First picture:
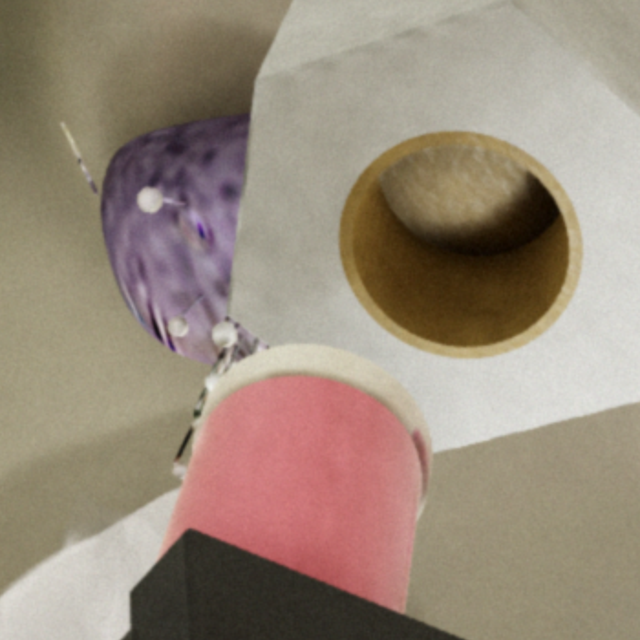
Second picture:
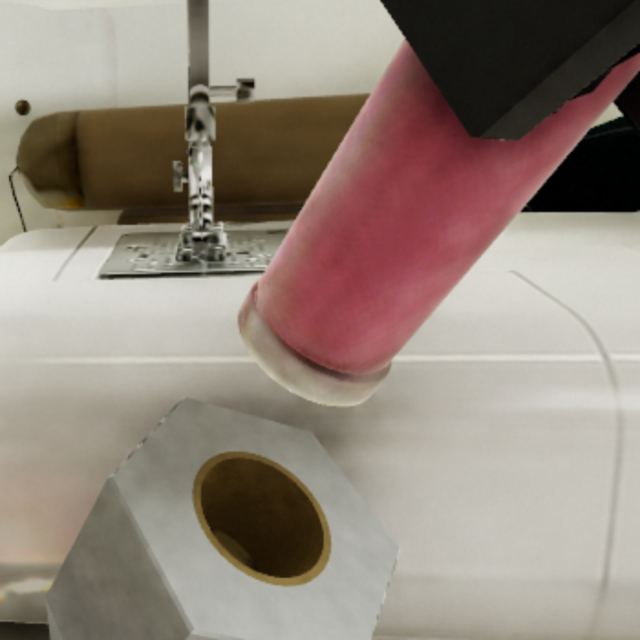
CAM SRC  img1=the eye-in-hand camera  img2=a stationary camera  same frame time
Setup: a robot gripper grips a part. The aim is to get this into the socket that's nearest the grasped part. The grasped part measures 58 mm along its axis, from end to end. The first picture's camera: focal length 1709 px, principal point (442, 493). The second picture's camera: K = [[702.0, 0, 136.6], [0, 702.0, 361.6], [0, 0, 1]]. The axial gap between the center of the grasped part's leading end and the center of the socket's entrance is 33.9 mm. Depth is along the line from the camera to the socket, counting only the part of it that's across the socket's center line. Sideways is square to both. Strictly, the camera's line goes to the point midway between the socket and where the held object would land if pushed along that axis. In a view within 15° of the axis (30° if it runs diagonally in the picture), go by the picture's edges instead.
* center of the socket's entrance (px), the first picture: (460, 249)
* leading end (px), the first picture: (317, 443)
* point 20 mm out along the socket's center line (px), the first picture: (444, 344)
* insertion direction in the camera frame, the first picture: [0.08, -0.56, 0.82]
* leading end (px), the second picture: (305, 347)
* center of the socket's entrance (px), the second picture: (262, 513)
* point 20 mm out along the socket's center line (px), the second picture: (323, 438)
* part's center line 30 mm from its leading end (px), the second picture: (447, 151)
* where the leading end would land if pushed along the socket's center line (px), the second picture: (204, 494)
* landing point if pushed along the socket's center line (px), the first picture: (363, 268)
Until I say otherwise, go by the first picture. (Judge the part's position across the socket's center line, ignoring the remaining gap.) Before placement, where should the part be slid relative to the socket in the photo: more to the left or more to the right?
It should be slid more to the right.
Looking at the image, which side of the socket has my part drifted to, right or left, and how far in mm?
Left, 9.4 mm
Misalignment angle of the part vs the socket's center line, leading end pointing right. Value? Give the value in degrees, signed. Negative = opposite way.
-1
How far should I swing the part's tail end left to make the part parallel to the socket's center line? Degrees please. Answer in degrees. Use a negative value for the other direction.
1
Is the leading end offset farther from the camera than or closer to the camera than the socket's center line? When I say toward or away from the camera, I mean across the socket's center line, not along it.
farther
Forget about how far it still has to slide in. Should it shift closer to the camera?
Yes
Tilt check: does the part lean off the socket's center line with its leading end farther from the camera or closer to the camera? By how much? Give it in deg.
closer, 2 deg
